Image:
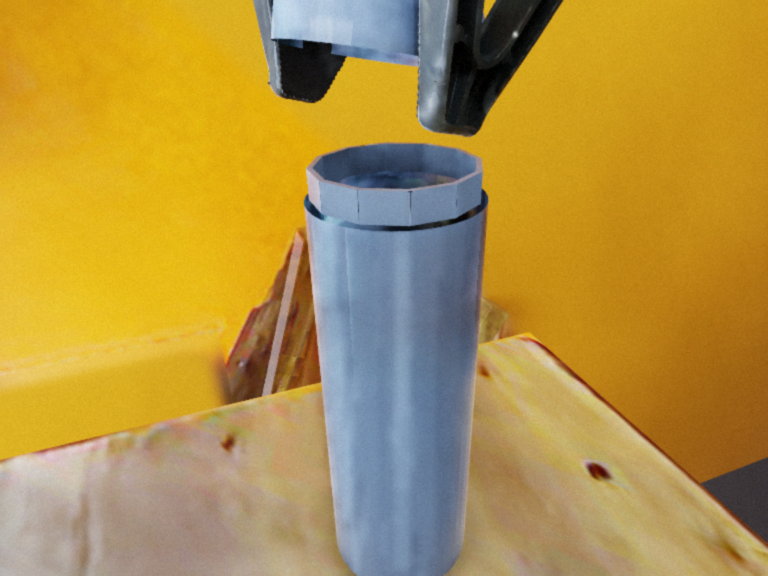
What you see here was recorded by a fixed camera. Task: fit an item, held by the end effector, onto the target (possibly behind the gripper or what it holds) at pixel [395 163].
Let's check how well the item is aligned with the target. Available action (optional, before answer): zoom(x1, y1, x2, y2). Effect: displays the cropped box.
zoom(140, 0, 570, 430)
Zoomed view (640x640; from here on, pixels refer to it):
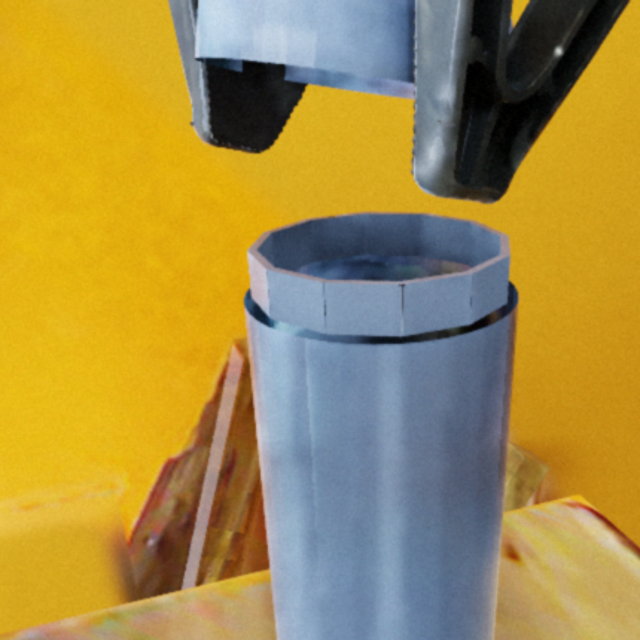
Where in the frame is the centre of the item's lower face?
(352, 84)
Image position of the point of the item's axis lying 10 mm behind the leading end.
(362, 8)
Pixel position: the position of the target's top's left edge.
(249, 245)
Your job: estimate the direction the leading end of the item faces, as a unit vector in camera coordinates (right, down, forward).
[-0.14, 0.93, 0.34]
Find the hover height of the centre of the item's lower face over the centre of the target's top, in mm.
23.8
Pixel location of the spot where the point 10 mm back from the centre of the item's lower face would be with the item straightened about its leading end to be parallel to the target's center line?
(350, 7)
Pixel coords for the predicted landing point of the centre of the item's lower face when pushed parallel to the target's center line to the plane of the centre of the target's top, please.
(357, 245)
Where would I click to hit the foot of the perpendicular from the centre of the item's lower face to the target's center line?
(378, 83)
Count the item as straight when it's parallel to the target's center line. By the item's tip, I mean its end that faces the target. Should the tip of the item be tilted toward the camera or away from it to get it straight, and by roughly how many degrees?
Away from the camera, 9°
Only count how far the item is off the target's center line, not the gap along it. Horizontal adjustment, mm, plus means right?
3.7 mm
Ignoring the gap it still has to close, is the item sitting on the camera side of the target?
Yes
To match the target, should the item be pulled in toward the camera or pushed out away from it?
Pushed out
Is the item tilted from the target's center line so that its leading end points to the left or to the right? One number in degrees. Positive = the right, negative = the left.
-9
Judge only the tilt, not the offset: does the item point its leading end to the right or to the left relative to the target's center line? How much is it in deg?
9° left
